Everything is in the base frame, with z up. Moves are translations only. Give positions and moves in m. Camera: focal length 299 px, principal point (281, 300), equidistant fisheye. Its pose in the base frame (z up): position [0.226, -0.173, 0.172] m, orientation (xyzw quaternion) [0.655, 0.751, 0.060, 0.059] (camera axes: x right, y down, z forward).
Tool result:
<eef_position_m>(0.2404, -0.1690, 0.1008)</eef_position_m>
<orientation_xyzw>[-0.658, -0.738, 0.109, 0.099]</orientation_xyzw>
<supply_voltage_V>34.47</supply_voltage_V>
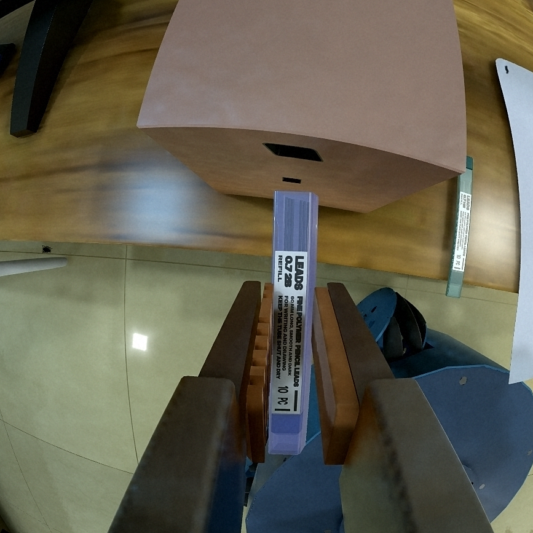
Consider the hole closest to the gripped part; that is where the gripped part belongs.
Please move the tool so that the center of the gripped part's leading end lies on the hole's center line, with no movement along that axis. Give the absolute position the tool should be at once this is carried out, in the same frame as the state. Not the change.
(0.2404, -0.1709, 0.1028)
